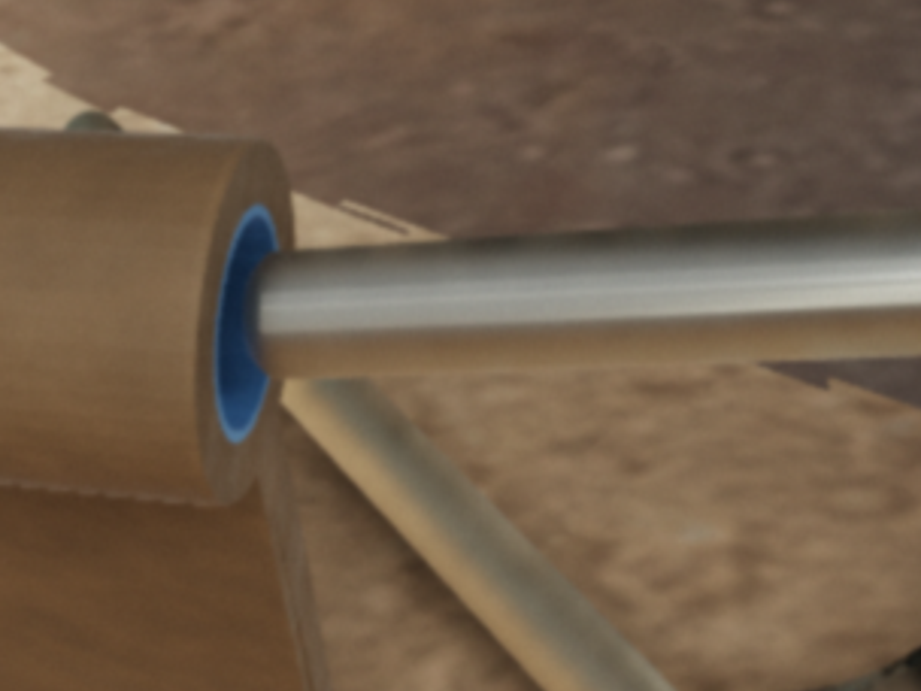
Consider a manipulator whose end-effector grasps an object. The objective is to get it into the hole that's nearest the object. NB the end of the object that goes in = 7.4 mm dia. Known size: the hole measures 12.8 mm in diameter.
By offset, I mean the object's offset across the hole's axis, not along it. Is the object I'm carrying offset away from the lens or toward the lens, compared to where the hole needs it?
It's offset toward the lens.

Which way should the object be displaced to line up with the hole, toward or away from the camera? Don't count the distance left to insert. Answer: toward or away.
away

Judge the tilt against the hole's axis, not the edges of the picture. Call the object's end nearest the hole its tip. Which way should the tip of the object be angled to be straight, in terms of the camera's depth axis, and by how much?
Toward the camera, 4°

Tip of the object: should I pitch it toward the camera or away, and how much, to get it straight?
Toward, 4°

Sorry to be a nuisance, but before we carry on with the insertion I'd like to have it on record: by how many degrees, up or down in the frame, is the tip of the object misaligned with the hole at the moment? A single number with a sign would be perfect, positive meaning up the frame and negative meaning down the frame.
-7°

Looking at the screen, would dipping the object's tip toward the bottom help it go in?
No

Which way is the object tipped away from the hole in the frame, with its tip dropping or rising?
dropping
